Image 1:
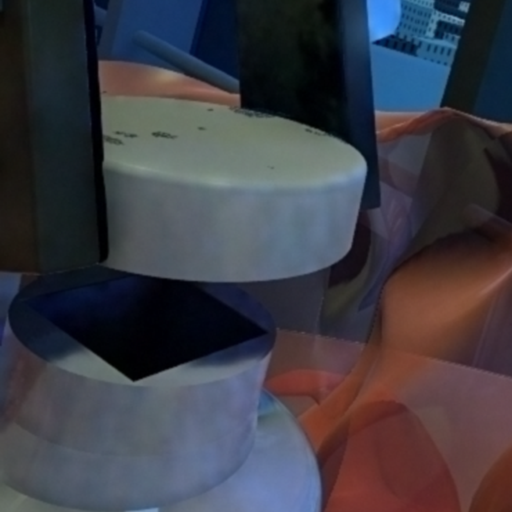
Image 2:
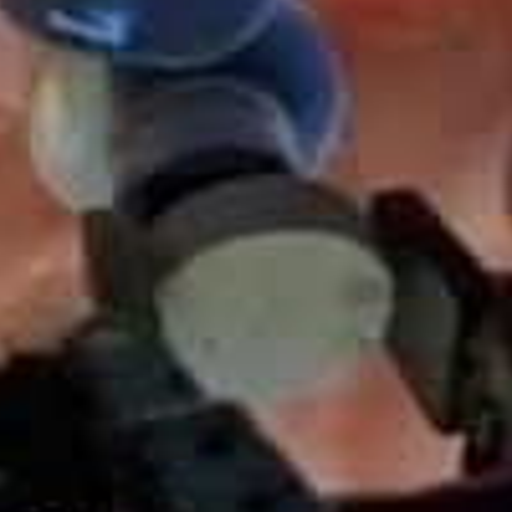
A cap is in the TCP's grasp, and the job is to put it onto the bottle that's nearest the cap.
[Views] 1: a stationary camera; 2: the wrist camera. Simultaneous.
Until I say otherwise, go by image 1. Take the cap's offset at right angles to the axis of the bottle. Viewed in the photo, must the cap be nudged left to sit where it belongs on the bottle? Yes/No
Yes
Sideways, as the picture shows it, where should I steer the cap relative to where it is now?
Further left
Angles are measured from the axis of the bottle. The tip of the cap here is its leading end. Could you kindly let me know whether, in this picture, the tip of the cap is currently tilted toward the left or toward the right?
The tip is tilted toward the right.
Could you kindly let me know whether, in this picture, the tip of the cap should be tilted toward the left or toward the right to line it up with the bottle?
The tip should be tilted toward the left.
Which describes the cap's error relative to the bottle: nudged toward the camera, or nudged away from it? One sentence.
It's nudged away from the camera.
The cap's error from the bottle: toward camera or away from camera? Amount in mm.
Away from camera, 3.1 mm.
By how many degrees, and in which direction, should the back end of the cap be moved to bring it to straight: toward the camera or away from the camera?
2°, toward the camera
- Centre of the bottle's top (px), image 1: (152, 316)
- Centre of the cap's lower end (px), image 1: (199, 218)
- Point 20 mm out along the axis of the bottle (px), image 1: (189, 171)
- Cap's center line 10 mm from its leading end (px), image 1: (212, 144)
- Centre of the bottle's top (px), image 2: (212, 217)
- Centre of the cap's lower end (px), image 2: (252, 273)
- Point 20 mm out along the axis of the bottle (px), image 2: (236, 314)
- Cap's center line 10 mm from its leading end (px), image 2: (265, 322)
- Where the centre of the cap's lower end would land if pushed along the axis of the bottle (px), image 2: (236, 213)
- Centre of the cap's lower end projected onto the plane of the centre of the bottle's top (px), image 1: (175, 307)
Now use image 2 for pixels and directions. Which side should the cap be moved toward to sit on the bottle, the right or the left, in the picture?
left
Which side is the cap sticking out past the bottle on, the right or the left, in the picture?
right
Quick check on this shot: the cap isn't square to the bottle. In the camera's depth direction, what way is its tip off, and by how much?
Away from the camera, 5°
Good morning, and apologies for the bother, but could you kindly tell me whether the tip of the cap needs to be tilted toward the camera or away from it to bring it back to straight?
Toward
